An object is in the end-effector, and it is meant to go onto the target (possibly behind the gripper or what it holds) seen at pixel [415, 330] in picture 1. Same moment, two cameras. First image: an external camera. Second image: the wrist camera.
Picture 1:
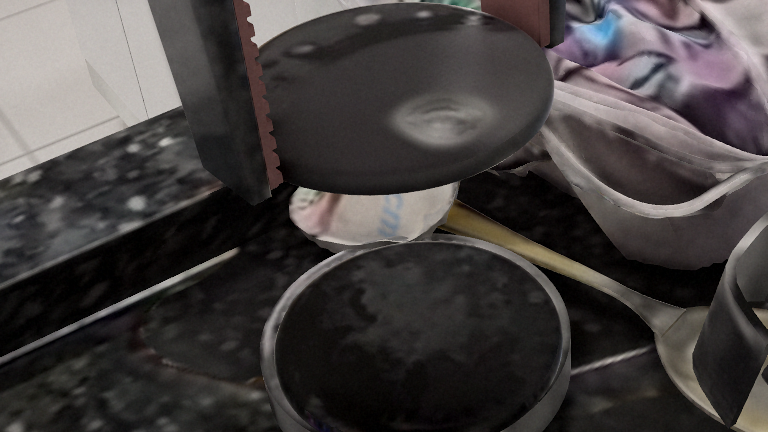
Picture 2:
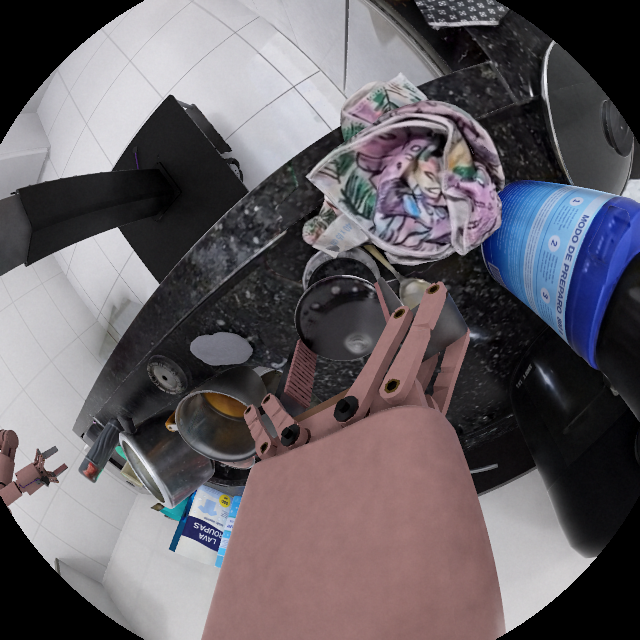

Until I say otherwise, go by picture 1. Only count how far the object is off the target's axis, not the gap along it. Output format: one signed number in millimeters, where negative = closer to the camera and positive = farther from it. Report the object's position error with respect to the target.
6.3
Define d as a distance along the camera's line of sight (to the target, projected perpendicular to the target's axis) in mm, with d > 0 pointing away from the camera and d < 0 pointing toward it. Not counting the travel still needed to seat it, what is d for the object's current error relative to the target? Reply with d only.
6.3
